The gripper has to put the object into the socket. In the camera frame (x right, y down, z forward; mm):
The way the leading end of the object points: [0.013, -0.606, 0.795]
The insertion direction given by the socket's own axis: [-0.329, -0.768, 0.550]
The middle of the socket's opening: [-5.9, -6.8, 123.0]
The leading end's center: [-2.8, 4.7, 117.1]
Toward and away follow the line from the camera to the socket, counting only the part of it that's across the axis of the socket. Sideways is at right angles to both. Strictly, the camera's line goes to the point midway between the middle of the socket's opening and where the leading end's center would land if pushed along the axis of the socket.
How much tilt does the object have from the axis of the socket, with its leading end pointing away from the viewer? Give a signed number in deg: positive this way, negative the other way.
21
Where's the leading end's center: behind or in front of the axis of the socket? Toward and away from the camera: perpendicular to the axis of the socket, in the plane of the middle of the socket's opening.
behind
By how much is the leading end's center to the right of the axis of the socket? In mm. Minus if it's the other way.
-1.6
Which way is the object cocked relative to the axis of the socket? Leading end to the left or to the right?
right
